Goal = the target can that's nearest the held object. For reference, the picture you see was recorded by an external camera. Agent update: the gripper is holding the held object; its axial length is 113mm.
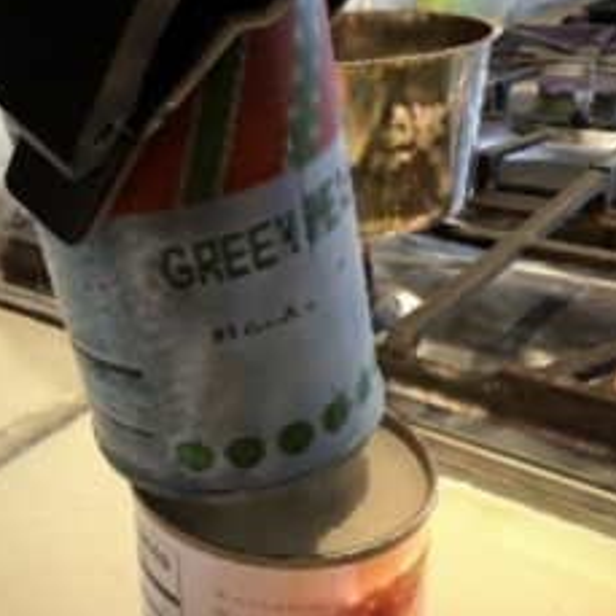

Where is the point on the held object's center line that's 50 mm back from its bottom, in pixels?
(196, 236)
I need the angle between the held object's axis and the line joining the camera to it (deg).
53 degrees
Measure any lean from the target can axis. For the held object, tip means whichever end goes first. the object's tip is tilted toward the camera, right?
no
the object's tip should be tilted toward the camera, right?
yes
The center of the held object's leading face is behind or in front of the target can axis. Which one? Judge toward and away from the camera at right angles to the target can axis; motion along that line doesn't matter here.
Behind
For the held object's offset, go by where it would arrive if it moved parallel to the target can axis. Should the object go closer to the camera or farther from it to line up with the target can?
Closer
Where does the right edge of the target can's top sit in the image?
(437, 461)
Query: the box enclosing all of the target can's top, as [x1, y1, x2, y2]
[127, 380, 438, 559]
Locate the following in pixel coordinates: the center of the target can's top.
(275, 456)
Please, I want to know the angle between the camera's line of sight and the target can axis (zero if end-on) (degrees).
55 degrees
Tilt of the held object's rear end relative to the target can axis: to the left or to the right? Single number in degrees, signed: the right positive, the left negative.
-8
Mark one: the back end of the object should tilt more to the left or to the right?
right
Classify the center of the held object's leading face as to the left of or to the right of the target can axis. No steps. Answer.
Left
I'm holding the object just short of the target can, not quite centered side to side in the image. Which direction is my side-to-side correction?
Rightward.
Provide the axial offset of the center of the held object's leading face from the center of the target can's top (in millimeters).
8 mm
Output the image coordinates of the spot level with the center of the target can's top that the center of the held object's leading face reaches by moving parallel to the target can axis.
(234, 428)
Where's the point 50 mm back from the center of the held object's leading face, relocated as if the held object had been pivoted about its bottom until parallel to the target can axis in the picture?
(227, 224)
